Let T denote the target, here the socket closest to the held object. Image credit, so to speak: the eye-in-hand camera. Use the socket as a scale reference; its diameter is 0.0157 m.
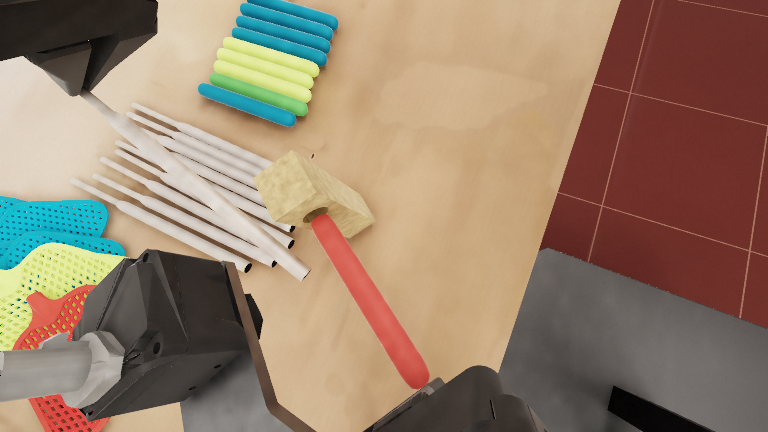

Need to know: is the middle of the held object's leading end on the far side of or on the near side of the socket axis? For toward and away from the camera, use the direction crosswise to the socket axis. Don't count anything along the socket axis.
Far side
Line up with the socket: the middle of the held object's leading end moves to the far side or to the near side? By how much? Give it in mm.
Near side, 5.5 mm
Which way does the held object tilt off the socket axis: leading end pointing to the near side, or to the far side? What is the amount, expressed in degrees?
Far side, 1°
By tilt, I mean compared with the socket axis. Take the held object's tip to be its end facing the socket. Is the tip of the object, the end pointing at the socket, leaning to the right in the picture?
No
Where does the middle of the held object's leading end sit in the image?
(319, 219)
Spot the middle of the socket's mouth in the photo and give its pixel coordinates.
(315, 215)
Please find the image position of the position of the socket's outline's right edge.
(328, 208)
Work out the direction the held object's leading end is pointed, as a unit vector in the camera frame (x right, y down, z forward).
[-0.55, -0.79, 0.26]
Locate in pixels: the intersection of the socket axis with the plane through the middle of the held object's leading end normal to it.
(316, 216)
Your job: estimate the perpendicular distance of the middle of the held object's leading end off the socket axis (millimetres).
5.6 mm
